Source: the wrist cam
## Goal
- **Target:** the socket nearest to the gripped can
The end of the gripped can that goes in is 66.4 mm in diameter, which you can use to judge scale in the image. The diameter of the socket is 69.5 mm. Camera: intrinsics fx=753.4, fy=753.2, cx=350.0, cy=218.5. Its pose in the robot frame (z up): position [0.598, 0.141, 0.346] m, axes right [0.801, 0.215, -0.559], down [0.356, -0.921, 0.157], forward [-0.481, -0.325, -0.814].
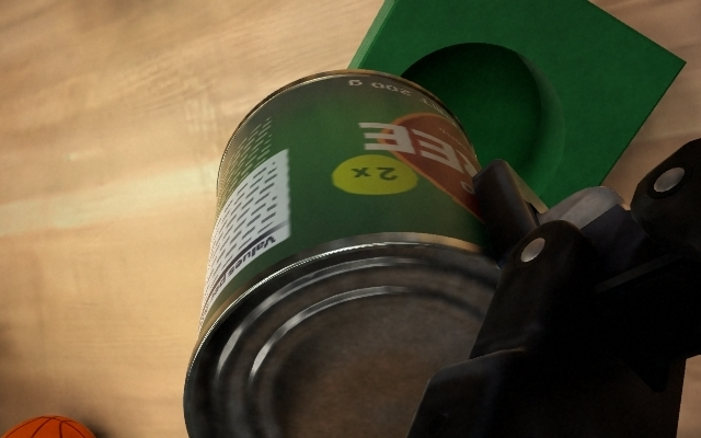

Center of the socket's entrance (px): (469, 140)

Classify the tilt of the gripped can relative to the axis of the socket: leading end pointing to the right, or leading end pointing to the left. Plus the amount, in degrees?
Left, 4°

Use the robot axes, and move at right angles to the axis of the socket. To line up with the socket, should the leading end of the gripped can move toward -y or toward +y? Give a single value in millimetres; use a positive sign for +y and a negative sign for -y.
3.2

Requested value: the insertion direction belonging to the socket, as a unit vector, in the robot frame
[-0.58, 0.00, -0.81]

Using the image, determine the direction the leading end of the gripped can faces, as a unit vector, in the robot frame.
[-0.66, 0.18, -0.73]
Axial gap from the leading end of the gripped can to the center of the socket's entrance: 84.2 mm
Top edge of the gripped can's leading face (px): (351, 68)
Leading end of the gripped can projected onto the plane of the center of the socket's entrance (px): (346, 122)

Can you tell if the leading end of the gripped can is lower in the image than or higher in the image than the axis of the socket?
Higher

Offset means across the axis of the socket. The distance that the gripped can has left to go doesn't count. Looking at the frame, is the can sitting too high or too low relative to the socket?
Too high

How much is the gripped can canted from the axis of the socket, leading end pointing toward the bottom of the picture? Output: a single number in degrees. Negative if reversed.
-11

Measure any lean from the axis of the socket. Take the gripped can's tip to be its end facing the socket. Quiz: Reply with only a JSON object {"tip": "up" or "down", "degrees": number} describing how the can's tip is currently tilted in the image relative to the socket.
{"tip": "up", "degrees": 11}
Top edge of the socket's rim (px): (475, 42)
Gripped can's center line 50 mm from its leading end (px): (369, 315)
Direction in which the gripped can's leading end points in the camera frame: [-0.08, -0.51, 0.85]
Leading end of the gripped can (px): (348, 193)

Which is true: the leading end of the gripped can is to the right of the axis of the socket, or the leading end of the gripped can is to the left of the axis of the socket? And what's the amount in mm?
Left, 44.7 mm

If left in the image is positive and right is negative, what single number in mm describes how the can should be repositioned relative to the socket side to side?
-44.7 mm
